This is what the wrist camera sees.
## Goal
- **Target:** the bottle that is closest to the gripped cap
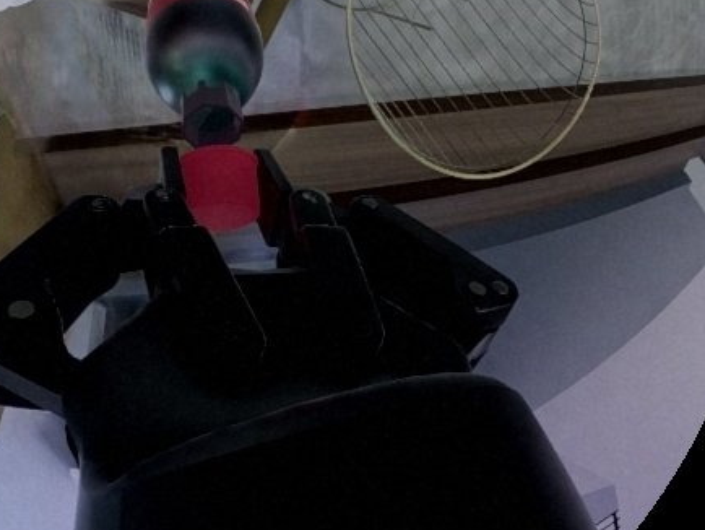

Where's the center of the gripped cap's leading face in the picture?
(216, 167)

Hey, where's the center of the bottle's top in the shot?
(212, 129)

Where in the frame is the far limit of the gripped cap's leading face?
(218, 186)

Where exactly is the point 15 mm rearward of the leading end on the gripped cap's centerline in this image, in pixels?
(218, 203)

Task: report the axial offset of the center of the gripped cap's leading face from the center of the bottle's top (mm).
17 mm

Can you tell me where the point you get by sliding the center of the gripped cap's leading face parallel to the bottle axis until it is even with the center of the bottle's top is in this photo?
(213, 138)

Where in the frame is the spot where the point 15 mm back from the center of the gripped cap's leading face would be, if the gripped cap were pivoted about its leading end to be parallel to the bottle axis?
(219, 196)

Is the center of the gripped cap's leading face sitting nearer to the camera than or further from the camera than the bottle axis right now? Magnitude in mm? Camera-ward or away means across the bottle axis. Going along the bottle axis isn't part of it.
Further, 5 mm

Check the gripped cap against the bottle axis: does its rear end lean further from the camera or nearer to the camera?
Further

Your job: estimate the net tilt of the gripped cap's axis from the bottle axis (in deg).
18°
